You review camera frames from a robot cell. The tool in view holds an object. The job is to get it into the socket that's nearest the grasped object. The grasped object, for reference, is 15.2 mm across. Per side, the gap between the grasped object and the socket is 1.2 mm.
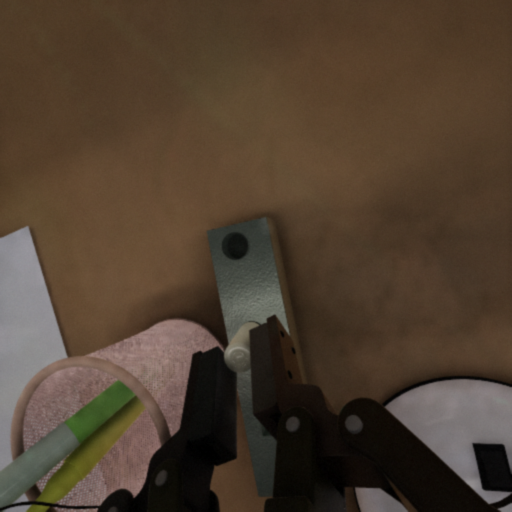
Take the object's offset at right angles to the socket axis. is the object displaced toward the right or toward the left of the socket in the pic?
toward the right
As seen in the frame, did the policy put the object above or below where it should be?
Above
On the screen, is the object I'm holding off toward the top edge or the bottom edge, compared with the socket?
top
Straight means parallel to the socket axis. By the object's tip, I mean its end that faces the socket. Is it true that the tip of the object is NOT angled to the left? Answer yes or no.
no
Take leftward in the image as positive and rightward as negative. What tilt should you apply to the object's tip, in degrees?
-5°
